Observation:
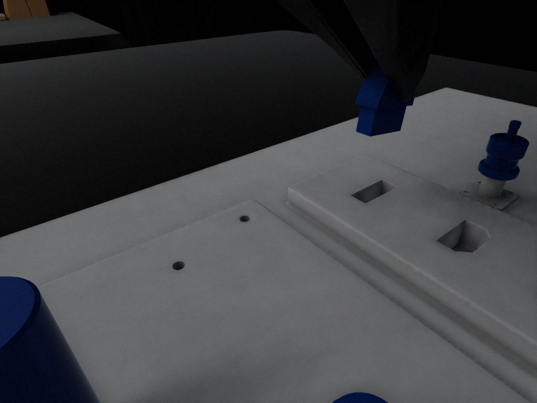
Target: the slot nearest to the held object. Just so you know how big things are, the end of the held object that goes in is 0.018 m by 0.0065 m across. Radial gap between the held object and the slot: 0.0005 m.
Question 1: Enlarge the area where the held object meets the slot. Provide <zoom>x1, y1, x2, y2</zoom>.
<zoom>300, 60, 470, 230</zoom>
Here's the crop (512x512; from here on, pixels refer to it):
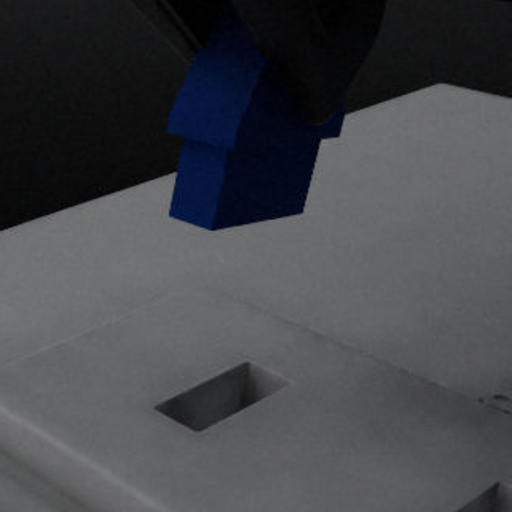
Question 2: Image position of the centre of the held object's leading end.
(237, 214)
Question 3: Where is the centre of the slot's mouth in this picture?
(224, 394)
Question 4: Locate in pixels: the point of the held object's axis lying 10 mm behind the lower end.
(255, 131)
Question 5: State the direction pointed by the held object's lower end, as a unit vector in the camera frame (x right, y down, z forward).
[-0.07, 0.89, 0.45]
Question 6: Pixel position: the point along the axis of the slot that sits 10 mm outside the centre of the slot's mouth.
(235, 327)
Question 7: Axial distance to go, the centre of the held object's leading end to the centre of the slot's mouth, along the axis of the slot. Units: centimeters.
2.5 cm
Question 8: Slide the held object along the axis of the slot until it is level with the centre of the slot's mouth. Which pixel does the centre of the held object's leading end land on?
(209, 388)
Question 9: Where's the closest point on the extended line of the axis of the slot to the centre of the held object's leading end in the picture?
(253, 219)
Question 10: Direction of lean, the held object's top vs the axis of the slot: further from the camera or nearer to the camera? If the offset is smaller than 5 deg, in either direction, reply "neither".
Further
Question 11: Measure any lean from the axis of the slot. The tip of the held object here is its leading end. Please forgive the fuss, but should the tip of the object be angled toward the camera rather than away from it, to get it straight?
No
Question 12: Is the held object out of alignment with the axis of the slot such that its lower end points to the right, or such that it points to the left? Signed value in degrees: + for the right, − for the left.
-3
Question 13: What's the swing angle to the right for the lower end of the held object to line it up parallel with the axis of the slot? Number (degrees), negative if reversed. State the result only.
3
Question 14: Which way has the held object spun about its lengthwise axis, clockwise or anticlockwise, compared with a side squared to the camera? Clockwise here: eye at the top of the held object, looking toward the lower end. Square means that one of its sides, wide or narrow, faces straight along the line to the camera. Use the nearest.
Clockwise
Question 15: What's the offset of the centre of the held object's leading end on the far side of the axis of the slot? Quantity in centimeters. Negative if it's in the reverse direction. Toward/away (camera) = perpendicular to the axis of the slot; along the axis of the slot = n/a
0.1
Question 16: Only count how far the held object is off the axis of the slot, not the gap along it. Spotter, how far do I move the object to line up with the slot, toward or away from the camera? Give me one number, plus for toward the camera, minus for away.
+1 mm
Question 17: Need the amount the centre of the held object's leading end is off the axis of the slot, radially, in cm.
0.2
